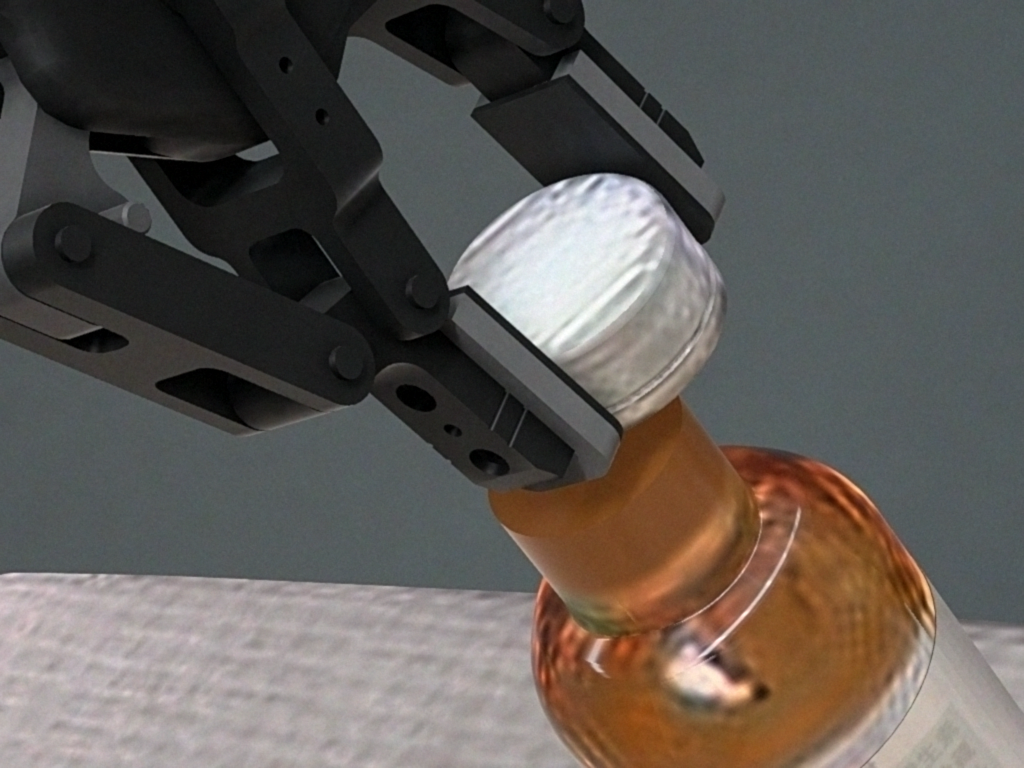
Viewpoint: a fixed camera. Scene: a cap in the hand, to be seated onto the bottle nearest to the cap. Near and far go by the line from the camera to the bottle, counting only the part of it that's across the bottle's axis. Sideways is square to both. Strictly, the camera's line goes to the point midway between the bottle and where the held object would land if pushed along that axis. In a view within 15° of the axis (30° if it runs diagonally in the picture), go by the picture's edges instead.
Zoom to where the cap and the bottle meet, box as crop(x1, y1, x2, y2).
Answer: crop(390, 100, 940, 650)
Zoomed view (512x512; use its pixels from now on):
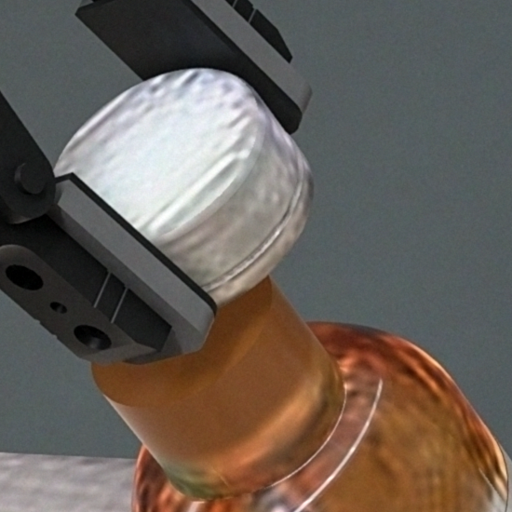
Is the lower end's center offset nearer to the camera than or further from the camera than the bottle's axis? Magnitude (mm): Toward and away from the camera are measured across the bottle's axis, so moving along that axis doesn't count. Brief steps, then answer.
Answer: Lower end at [203, 227], bottle at [180, 326]
Gap along the axis ≈ 8.7 mm
Pushed straight on, it lands at [228, 261]
Its miss has a component of 25.2 px further from the camera
Scale that way ≈ 3.68 px/mm
Offset = 25.2 / 3.68 = 6.8 mm
So: Further, 6.8 mm
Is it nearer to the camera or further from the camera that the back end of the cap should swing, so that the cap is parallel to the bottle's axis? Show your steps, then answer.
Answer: If it were straight, the cap would be seen about 53° from end-on
It's seen about 52° from end-on
Its back end leans 53 - 52 = 1° nearer to the camera, so its lower end points further from the camera
So: Further
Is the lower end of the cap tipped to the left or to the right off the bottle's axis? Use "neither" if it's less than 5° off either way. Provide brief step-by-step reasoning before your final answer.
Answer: Lower end at [203, 227]
10 mm back along its center line: [176, 188]
If it were straight, that would be at [175, 187]
The difference has a component of 0.4 px to the right
At about 6.1 px/mm, that's 0.4 / 6.1 = 0.1 mm
Its back end leans asin(0.1 / 10) = 1° that way, so its lower end points to the left
So: neither
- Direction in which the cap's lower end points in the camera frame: [0.46, 0.63, 0.62]
